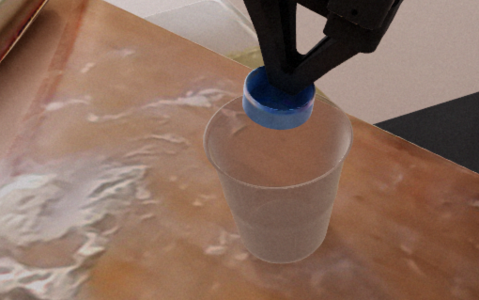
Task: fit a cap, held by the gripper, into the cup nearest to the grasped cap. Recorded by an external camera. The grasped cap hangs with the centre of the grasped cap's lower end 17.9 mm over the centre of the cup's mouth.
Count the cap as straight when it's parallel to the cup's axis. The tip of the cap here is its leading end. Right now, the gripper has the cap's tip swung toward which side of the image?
Left

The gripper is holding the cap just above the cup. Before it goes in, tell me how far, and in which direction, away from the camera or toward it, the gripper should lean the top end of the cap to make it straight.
3.9 degrees, away from the camera

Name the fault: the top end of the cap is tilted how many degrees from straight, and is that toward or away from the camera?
3.9 degrees toward the camera

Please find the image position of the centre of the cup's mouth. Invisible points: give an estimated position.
[279, 133]

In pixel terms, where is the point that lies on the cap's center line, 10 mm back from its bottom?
[279, 90]

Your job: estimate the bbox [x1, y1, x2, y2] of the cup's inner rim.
[205, 88, 351, 186]

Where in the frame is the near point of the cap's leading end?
[278, 131]

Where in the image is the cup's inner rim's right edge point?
[350, 128]

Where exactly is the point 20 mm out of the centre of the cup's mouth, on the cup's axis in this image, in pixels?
[277, 102]

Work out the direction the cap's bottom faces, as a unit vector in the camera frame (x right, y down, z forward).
[-0.18, 0.74, 0.65]

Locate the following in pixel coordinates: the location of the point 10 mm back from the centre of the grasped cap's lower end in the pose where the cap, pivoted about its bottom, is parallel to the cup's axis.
[276, 89]

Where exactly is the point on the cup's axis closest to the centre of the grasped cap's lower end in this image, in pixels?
[277, 105]

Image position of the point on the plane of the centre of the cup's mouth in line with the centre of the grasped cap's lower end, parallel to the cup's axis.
[278, 133]
